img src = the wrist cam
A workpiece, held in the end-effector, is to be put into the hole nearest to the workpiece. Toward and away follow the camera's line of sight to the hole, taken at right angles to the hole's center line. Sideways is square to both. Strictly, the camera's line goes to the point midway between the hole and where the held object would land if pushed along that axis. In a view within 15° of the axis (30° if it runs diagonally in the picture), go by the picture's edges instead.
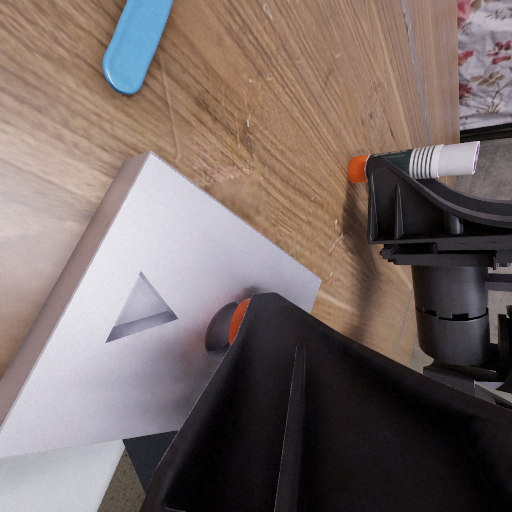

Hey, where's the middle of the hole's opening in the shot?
(230, 330)
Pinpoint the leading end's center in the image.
(245, 325)
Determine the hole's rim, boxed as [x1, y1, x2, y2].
[204, 301, 252, 360]
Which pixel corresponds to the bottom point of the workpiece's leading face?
(236, 353)
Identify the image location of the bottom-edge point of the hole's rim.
(214, 359)
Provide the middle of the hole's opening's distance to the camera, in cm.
12.7 cm
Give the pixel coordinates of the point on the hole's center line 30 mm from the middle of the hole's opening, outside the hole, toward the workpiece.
(275, 357)
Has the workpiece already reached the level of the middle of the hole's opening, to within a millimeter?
no
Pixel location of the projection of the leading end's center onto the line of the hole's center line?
(240, 336)
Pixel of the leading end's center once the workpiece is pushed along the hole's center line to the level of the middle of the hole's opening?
(235, 320)
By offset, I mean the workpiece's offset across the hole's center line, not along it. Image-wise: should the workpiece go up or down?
Down
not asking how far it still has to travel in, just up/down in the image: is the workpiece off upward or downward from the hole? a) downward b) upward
b
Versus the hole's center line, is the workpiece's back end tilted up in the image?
yes
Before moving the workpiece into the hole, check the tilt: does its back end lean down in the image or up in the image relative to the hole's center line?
up
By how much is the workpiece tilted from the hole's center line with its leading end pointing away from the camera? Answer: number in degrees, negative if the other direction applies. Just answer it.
-9
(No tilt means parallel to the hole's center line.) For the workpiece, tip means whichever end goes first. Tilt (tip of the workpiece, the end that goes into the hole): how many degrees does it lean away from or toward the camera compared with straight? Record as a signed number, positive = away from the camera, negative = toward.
-9°
